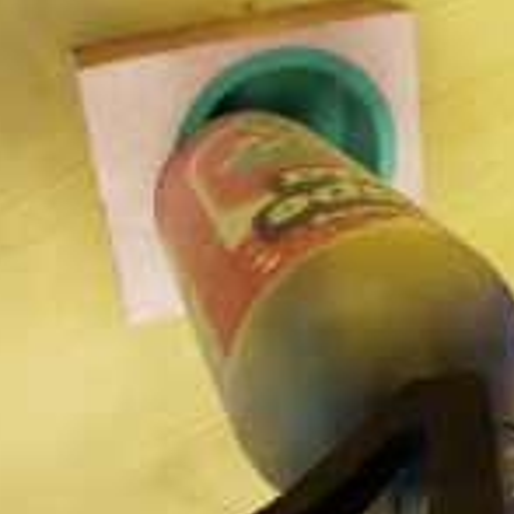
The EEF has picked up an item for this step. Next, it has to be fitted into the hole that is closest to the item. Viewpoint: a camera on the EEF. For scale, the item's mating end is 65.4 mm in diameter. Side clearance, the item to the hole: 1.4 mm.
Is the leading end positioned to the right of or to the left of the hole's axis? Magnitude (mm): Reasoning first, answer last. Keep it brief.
Leading end at (248, 204), hole at (288, 162)
Gap along the axis ≈ 5.5 mm
Pushed straight in, it lands at (244, 198)
Its miss has a component of 45.1 px to the left
Scale that way ≈ 2.8 px/mm
Offset = 45.1 / 2.8 = 16.1 mm
Answer: 16.1 mm left
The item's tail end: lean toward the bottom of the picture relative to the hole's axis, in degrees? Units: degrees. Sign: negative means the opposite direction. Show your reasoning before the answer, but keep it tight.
Leading end at (248, 204)
50 mm back along its center line: (284, 250)
If it were straight, that would be at (292, 264)
The difference has a component of 14.4 px toward the top of the picture
At about 3.1 px/mm, that's 14.4 / 3.1 = 4.6 mm
Its tail end leans asin(4.6 / 50) = 5° that way, so its leading end points toward the bottom of the picture
Answer: -5
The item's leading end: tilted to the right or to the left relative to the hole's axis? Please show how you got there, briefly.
Leading end at (248, 204)
50 mm back along its center line: (284, 250)
If it were straight, that would be at (292, 264)
The difference has a component of 8.0 px to the left
At about 3.31 px/mm, that's 8.0 / 3.31 = 2.4 mm
Its tail end leans asin(2.4 / 50) = 3° that way, so its leading end points to the right
Answer: Right
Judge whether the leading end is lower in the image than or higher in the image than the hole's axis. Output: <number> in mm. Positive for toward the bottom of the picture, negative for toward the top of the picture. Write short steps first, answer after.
Leading end at (248, 204), hole at (288, 162)
Gap along the axis ≈ 5.5 mm
Pushed straight in, it lands at (244, 198)
Its miss has a component of 31.2 px toward the bottom of the picture
Scale that way ≈ 2.7 px/mm
Offset = 31.2 / 2.7 = 11.6 mm
Answer: 11.6
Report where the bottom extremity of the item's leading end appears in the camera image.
(252, 292)
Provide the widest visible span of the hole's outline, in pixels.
196
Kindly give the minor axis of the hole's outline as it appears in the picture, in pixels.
176
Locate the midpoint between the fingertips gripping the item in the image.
(483, 443)
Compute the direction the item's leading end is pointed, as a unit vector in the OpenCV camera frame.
[-0.27, -0.37, 0.89]
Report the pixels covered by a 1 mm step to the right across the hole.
2.8
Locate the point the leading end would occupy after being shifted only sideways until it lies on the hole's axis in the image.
(293, 167)
